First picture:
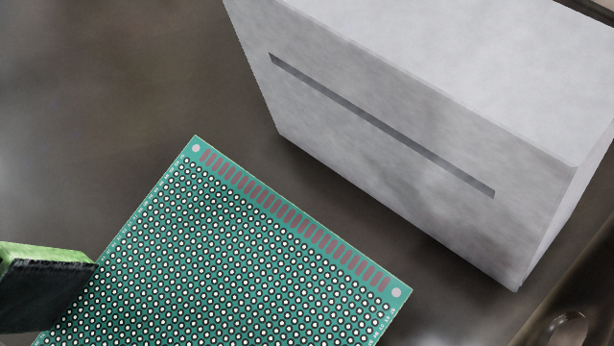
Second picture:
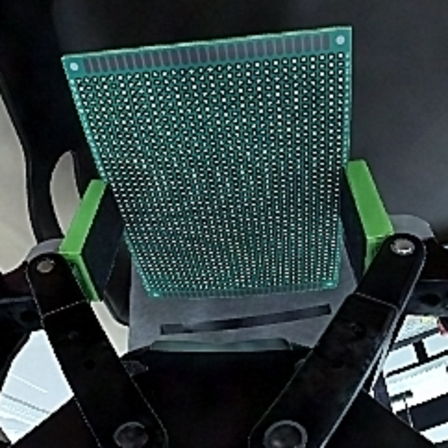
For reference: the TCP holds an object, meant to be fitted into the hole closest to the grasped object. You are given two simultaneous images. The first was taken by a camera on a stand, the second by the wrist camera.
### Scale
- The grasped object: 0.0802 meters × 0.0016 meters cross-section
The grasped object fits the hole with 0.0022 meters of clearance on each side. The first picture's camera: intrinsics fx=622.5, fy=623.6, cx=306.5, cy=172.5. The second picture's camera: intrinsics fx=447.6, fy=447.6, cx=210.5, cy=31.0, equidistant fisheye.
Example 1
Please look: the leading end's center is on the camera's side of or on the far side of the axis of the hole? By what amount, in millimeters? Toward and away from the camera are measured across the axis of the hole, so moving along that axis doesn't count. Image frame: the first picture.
camera's side, 0.2 mm
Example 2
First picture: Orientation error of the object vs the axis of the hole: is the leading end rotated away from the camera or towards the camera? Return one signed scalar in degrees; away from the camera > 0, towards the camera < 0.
-7
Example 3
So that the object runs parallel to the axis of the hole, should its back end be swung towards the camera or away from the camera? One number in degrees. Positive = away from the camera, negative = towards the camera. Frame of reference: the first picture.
-7
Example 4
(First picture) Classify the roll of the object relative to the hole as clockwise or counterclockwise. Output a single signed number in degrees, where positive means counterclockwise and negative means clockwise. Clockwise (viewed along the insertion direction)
-5
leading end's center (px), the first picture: [297, 207]
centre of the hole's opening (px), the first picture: [372, 120]
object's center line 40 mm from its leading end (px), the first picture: [212, 321]
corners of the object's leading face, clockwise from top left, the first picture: [195, 134], [413, 289], [413, 289], [197, 136]
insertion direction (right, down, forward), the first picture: [0.63, -0.74, 0.24]
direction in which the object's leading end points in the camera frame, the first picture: [0.59, -0.80, 0.12]
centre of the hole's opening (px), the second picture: [245, 322]
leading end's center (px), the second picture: [242, 295]
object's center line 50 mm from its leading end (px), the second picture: [230, 221]
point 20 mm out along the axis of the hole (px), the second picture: [243, 307]
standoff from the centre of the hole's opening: 35.3 mm
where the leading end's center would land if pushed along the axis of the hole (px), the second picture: [246, 322]
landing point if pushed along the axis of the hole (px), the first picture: [371, 119]
